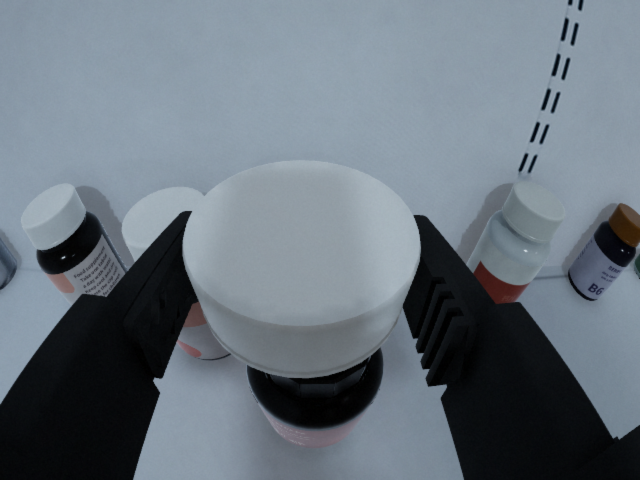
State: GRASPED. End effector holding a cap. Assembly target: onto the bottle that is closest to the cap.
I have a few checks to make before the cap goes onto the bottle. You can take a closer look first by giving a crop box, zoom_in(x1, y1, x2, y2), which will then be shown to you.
zoom_in(80, 100, 460, 480)
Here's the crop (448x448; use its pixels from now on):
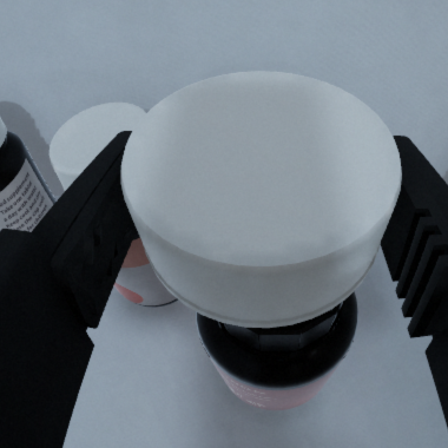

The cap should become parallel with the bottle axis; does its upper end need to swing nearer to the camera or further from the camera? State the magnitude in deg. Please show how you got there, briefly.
Leading end at (261, 213)
10 mm back along its center line: (261, 178)
If it were straight, that would be at (260, 179)
The difference has a component of 0.1 px further from the camera
At about 4.09 px/mm, that's 0.1 / 4.09 = 0.0 mm
Its upper end leans asin(0.0 / 10) = 0° that way
Answer: 0°

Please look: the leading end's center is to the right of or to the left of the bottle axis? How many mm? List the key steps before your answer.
Leading end at (261, 213), bottle at (278, 267)
Gap along the axis ≈ 33.5 mm
Pushed straight on, it lands at (264, 286)
Its miss has a component of 14.6 px to the left
Scale that way ≈ 3.58 px/mm
Offset = 14.6 / 3.58 = 4.1 mm
Answer: Left, 4.1 mm

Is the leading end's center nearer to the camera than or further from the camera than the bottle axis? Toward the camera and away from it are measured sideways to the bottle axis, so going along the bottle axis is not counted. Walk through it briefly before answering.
Leading end at (261, 213), bottle at (278, 267)
Gap along the axis ≈ 33.5 mm
Pushed straight on, it lands at (264, 286)
Its miss has a component of 19.7 px nearer to the camera
Scale that way ≈ 3.13 px/mm
Offset = 19.7 / 3.13 = 6.3 mm
Answer: Nearer
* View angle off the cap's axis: 38°
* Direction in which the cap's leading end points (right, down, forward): [-0.04, 0.71, 0.70]
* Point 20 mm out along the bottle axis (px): (280, 226)
